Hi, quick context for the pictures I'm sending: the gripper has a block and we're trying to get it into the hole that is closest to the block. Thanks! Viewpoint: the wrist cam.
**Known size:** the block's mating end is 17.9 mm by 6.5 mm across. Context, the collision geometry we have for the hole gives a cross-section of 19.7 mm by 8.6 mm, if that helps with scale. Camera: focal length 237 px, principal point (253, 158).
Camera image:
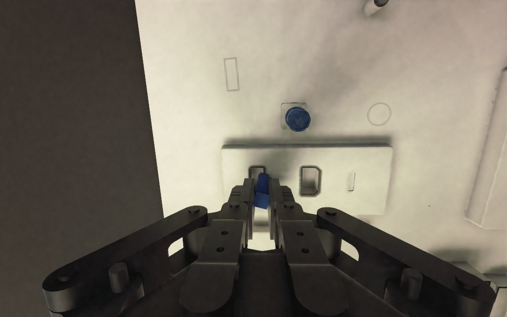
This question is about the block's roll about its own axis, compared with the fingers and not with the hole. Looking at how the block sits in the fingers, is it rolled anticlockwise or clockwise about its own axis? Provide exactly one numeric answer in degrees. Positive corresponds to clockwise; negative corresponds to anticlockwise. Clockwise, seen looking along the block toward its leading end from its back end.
13

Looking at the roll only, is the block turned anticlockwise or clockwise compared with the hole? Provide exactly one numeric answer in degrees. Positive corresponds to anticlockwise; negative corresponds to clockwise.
-14

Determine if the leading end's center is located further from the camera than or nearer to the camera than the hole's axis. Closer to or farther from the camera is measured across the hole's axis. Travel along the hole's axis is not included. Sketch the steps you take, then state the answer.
Leading end at (261, 184), hole at (257, 181)
Gap along the axis ≈ 0.7 mm
Pushed straight in, it lands at (261, 184)
Its miss has a component of 2.6 px further from the camera
Scale that way ≈ 1.32 px/mm
Offset = 2.6 / 1.32 = 2.0 mm
Final answer: further

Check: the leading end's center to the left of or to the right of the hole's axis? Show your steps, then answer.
Leading end at (261, 184), hole at (257, 181)
Gap along the axis ≈ 0.7 mm
Pushed straight in, it lands at (261, 184)
Its miss has a component of 4.2 px to the right
Scale that way ≈ 1.41 px/mm
Offset = 4.2 / 1.41 = 3.0 mm
Final answer: right
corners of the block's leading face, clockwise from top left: (260, 172), (269, 174), (263, 197), (254, 195)
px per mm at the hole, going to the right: 1.4
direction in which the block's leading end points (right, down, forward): [0.03, -0.26, 0.96]
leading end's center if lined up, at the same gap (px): (257, 182)
